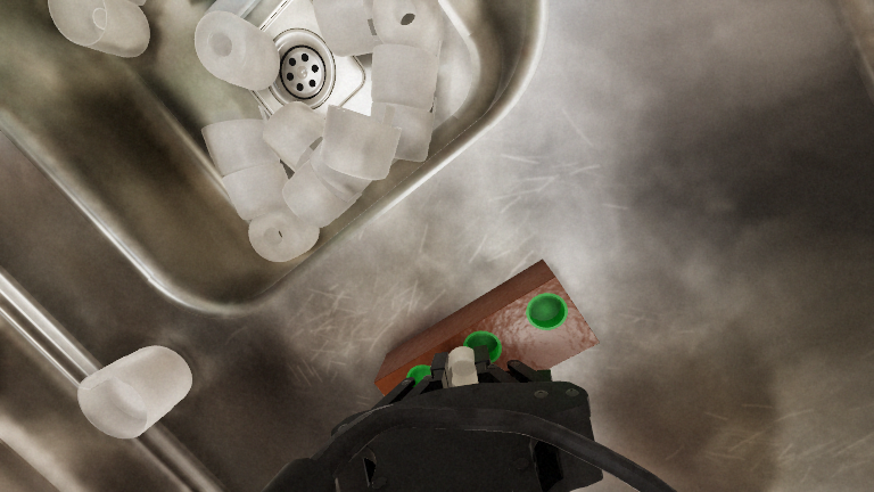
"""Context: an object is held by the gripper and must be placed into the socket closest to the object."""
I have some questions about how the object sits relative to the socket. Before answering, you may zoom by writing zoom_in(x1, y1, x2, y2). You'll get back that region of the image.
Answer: zoom_in(400, 290, 520, 410)
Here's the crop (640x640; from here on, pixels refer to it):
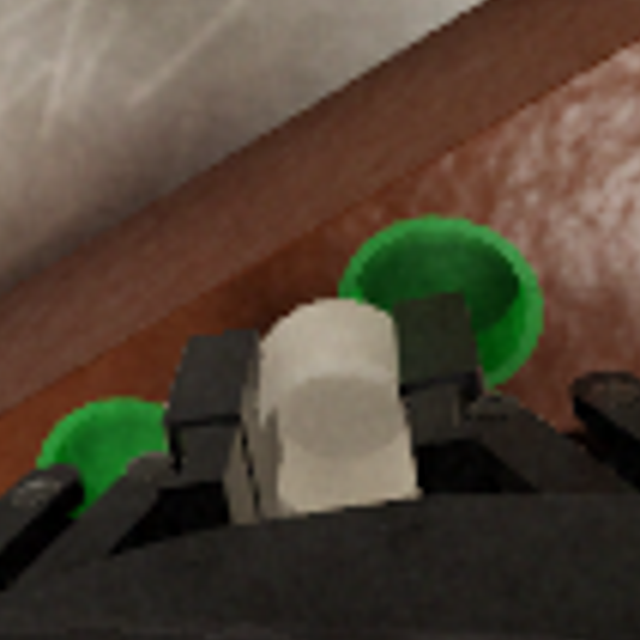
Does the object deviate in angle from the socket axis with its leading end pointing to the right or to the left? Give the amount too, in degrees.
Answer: left, 2 degrees
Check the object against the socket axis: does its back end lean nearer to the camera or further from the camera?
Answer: nearer
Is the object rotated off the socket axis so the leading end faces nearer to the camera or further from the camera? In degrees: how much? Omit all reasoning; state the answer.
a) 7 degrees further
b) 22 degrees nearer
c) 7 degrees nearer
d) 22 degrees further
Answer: a
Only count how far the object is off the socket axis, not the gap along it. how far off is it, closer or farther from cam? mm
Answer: farther, 2 mm
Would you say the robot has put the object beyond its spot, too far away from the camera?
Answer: Yes
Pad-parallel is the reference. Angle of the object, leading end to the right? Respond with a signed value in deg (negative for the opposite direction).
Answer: 0
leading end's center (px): (340, 380)
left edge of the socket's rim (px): (351, 306)
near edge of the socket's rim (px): (440, 229)
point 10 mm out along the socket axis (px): (442, 362)
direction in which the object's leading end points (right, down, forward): [0.08, -0.12, 0.99]
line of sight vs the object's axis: 27 degrees
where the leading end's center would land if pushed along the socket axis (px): (342, 324)
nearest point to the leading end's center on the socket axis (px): (442, 364)
